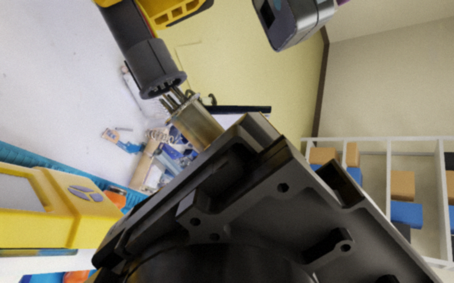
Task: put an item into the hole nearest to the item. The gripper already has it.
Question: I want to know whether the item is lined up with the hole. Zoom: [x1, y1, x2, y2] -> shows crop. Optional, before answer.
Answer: [120, 80, 240, 200]
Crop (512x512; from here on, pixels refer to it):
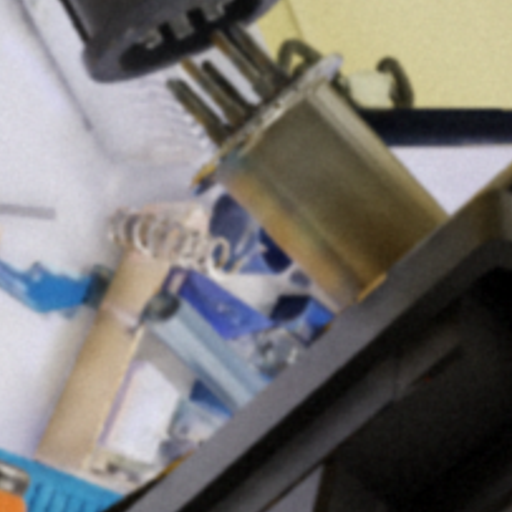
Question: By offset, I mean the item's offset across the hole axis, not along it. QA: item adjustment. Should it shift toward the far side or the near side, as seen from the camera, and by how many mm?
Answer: Near side, 2 mm
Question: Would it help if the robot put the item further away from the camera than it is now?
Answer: No
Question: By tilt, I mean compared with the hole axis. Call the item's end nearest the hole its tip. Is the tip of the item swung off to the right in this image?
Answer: No.
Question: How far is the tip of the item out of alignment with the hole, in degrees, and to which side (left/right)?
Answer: 16 degrees, left
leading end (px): [200, 53]
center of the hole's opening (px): [190, 32]
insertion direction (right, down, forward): [-0.46, -0.89, -0.07]
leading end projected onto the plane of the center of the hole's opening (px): [191, 36]
